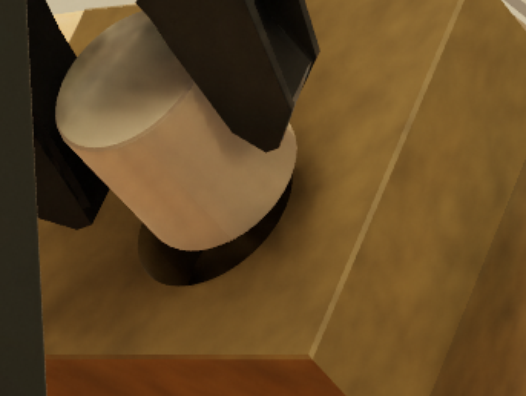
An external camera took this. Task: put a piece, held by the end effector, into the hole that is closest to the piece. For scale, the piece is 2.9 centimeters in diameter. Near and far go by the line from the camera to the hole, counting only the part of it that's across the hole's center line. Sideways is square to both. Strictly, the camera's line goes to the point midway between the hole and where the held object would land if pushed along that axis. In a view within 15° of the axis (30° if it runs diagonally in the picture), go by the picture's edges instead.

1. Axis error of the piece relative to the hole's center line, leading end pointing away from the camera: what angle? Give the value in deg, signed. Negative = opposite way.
+2

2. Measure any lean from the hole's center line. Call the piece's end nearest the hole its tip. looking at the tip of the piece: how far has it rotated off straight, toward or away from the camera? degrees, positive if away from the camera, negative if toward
+2°
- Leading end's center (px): [224, 181]
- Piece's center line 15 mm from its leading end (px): [176, 129]
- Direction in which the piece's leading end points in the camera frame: [0.58, 0.55, 0.60]
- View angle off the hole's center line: 53°
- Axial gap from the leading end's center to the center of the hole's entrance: 4 mm
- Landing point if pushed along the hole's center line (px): [235, 193]
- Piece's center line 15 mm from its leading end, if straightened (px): [175, 127]
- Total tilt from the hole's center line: 2°
